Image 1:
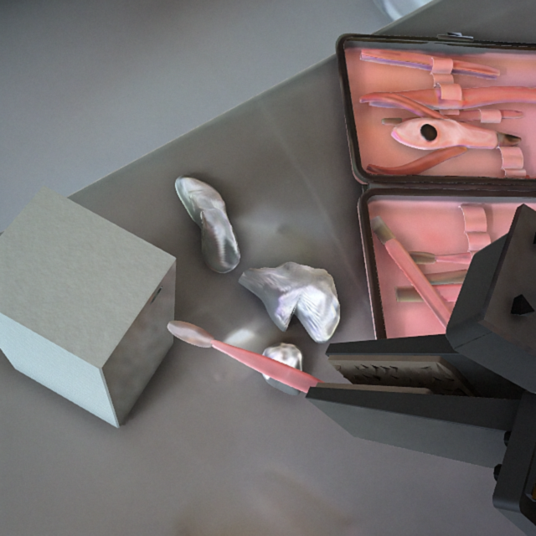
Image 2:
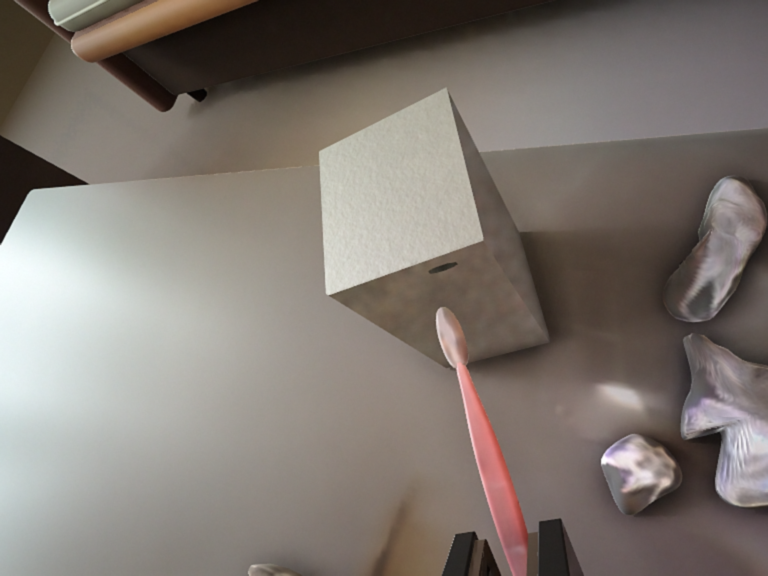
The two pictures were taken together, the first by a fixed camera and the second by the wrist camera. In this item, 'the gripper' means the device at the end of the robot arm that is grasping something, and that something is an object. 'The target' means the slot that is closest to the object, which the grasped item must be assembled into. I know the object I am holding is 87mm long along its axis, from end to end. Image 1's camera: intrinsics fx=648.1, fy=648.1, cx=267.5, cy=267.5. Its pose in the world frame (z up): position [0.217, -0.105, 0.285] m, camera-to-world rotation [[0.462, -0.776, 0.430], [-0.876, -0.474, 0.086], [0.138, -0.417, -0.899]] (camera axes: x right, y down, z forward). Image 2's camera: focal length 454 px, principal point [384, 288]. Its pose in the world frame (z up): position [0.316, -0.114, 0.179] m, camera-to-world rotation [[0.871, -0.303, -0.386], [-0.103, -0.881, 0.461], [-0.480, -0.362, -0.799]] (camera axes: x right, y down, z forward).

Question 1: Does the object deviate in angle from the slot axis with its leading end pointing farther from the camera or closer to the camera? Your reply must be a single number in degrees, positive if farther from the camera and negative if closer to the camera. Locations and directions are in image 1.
-3
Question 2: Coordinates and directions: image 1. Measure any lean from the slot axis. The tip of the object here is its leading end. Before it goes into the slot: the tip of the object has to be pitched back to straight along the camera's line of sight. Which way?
Away from the lens
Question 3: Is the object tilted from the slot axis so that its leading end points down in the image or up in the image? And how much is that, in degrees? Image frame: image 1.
6° down
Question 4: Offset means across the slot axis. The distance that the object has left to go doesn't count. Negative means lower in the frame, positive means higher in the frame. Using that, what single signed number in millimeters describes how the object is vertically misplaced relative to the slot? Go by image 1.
-6 mm
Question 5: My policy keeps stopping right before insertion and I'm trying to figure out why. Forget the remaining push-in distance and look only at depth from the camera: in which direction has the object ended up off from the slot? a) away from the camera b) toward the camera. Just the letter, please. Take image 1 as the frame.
a
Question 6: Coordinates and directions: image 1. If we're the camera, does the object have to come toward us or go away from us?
toward us
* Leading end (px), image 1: [168, 324]
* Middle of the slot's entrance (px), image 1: [156, 295]
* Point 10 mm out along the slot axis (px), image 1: [182, 309]
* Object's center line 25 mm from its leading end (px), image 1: [236, 352]
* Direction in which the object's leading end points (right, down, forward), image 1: [-0.92, -0.38, 0.01]
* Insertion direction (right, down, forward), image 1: [-0.88, -0.47, 0.09]
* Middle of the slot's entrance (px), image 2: [442, 268]
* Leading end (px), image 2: [441, 308]
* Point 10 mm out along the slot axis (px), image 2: [449, 303]
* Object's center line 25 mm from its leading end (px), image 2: [471, 400]
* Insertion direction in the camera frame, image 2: [-0.10, -0.88, 0.46]
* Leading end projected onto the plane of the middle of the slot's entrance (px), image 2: [437, 283]
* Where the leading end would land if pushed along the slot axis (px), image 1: [149, 313]
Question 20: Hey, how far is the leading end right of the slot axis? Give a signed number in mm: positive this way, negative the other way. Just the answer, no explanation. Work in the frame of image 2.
-2
